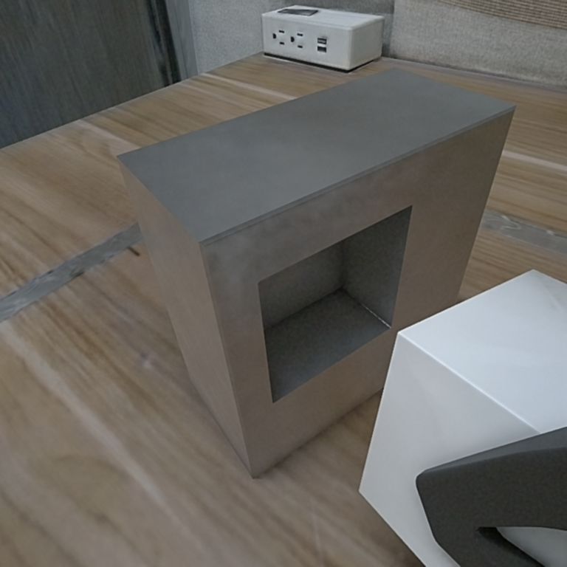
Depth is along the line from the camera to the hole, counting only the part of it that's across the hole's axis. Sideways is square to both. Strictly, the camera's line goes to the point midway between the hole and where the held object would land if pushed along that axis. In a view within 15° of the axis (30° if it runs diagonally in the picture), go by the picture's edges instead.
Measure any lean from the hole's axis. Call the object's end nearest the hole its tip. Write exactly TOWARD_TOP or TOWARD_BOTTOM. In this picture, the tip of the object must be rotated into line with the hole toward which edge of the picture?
TOWARD_TOP
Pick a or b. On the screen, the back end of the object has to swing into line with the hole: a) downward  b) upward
a
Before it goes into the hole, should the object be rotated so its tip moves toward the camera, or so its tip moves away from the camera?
It should be rotated so its tip moves toward the camera.
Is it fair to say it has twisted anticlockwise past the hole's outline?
No
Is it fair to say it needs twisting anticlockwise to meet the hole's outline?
Yes
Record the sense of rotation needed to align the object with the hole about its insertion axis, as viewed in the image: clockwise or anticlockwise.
anticlockwise
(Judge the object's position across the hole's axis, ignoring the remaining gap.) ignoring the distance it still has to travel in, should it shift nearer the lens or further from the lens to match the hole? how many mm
nearer the lens, 1.5 mm
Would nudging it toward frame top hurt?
Yes
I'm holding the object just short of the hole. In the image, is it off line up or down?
up
